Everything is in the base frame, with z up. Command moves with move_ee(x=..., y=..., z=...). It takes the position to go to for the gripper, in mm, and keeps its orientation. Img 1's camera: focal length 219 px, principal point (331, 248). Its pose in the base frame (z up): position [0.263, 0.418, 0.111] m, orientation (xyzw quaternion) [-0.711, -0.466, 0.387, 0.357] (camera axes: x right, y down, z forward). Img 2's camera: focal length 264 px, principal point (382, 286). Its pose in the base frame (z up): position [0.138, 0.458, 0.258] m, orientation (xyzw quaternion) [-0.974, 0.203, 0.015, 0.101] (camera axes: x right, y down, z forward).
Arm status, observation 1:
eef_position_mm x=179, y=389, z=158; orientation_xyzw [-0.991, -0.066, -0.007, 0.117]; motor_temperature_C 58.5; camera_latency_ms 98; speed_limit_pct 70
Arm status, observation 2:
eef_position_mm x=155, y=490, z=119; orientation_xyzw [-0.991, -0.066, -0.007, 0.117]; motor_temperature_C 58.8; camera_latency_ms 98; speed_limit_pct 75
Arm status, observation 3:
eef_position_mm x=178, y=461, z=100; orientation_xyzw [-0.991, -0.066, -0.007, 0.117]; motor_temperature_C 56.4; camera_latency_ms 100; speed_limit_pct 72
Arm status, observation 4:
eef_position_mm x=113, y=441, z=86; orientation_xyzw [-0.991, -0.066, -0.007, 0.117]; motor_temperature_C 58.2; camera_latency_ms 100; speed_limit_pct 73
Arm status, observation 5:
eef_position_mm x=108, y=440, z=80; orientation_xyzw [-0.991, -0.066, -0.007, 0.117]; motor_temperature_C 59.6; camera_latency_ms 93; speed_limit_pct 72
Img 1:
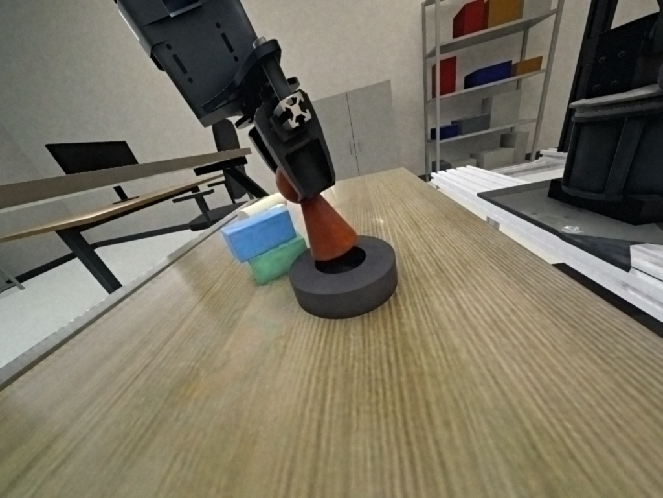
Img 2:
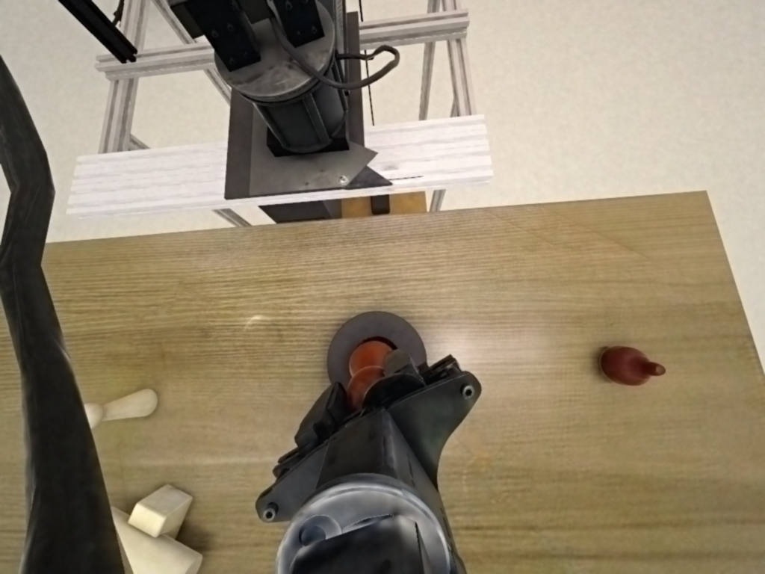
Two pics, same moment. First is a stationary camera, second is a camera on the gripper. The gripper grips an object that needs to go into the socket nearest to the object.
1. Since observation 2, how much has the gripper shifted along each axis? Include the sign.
x=-47, y=-50, z=-39
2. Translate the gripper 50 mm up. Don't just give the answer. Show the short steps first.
Now at x=108, y=440, z=80
Move by x=0, y=0, z=50
x: 108 + 0 = 108
y: 440 + 0 = 440
z: 80 + 50 = 130
=> move_ee(x=108, y=440, z=130)
